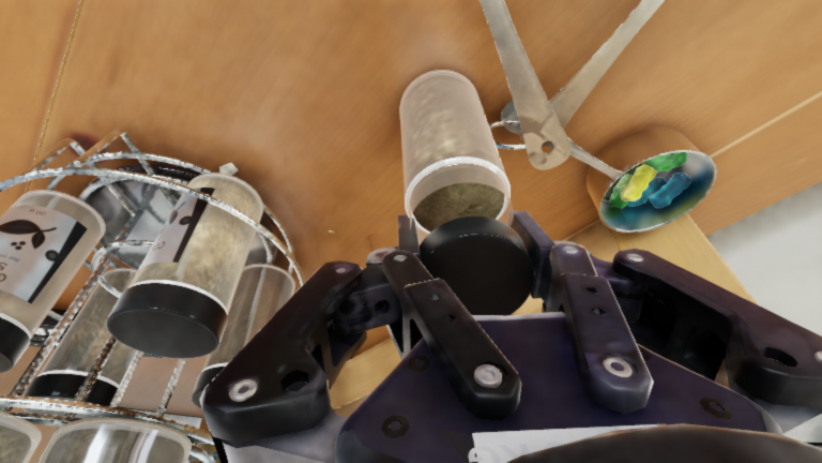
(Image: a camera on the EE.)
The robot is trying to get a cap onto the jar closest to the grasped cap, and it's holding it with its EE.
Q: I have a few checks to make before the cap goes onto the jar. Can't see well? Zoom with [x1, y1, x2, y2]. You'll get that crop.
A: [360, 130, 560, 330]
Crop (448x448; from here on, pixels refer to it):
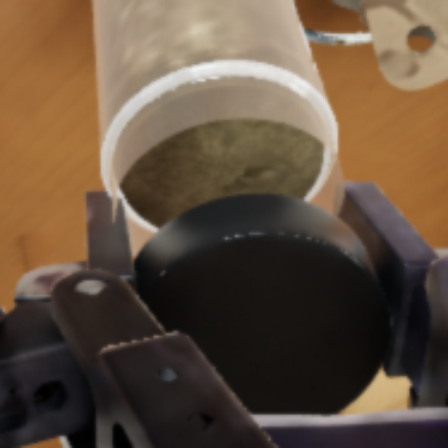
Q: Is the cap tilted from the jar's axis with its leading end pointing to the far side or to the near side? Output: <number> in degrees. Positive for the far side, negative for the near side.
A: 15
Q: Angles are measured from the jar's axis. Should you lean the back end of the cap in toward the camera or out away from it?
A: away
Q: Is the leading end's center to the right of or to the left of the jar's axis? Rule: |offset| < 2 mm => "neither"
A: neither
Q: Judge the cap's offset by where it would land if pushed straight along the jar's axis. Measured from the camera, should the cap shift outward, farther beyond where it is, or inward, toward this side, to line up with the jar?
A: Inward
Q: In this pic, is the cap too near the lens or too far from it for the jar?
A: Too far
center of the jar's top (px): [220, 168]
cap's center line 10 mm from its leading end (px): [255, 336]
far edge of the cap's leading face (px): [265, 392]
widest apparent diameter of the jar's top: 207 px
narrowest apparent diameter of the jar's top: 148 px
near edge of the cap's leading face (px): [226, 195]
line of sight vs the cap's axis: 37°
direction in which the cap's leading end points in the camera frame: [0.00, -0.52, 0.85]
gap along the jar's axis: 18 mm
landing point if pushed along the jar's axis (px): [232, 226]
